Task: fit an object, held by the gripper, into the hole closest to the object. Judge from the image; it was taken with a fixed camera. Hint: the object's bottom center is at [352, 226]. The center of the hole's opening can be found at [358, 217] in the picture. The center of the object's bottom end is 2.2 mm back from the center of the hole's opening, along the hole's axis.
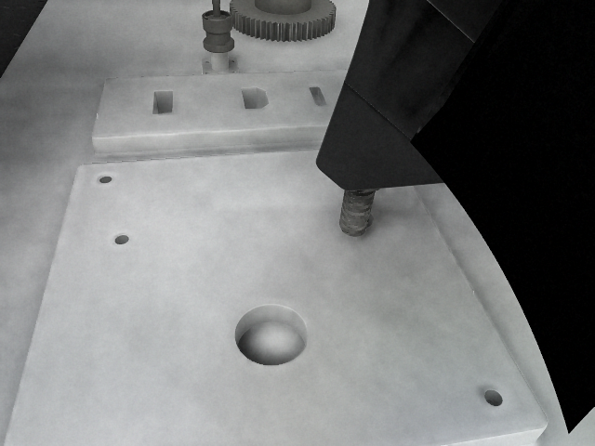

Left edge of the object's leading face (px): [339, 223]
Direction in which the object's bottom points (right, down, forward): [-0.04, 0.66, 0.75]
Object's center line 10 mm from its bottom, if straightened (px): [357, 199]
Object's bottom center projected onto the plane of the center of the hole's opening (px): [351, 231]
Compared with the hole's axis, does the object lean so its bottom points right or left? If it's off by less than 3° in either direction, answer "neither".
neither
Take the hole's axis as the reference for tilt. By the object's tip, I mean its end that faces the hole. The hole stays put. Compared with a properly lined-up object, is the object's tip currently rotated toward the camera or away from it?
The tip is rotated 7° away from the camera.
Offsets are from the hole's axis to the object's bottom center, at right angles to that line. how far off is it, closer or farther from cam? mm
closer, 6.7 mm
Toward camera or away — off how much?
6.7 mm toward the camera.
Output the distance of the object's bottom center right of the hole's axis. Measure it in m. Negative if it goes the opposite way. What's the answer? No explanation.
-0.0014
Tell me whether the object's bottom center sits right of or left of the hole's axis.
Left
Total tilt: 7°
